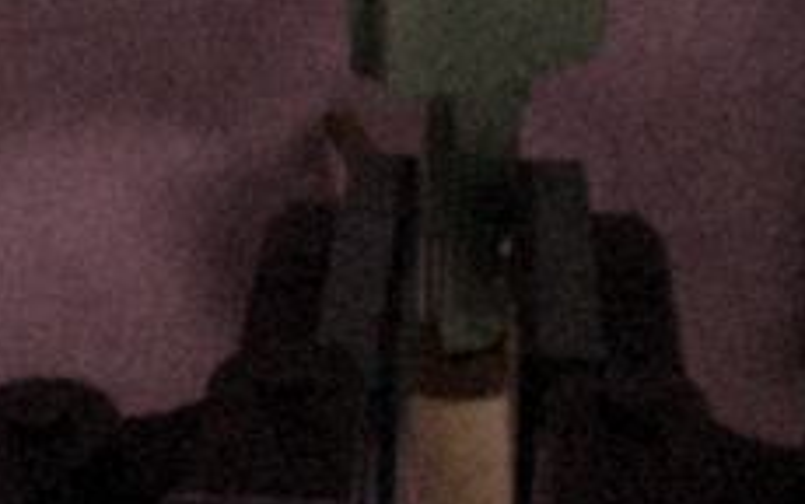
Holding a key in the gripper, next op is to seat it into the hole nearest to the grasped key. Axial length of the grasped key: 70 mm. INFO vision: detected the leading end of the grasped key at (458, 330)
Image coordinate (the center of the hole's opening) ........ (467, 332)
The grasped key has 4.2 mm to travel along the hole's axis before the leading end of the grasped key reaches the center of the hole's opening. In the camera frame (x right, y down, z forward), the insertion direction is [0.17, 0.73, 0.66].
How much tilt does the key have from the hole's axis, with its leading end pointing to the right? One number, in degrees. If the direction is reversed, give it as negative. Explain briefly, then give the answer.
Leading end at (458, 330)
30 mm back along its center line: (466, 140)
If it were straight, that would be at (420, 118)
The difference has a component of 41.9 px to the right
At about 10.77 px/mm, that's 41.9 / 10.77 = 3.9 mm
Its tail end leans asin(3.9 / 30) = 7° that way, so its leading end points to the left
Answer: -7
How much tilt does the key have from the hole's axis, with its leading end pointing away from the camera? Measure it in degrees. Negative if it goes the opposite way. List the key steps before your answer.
If it were straight, the key would be seen about 42° from end-on
It's seen about 36° from end-on
Its tail end leans 42 - 36 = 6° nearer to the camera, so its leading end points further from the camera
Answer: +6
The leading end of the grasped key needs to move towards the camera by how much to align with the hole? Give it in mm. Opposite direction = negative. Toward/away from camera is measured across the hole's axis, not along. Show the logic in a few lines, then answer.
Leading end at (458, 330), hole at (467, 332)
Gap along the axis ≈ 4.2 mm
Pushed straight in, it lands at (463, 357)
Its miss has a component of 24.0 px nearer to the camera
Scale that way ≈ 7.14 px/mm
Offset = 24.0 / 7.14 = 3.4 mm
Answer: -3.4
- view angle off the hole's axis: 42°
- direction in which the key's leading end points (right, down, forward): [0.03, 0.66, 0.75]
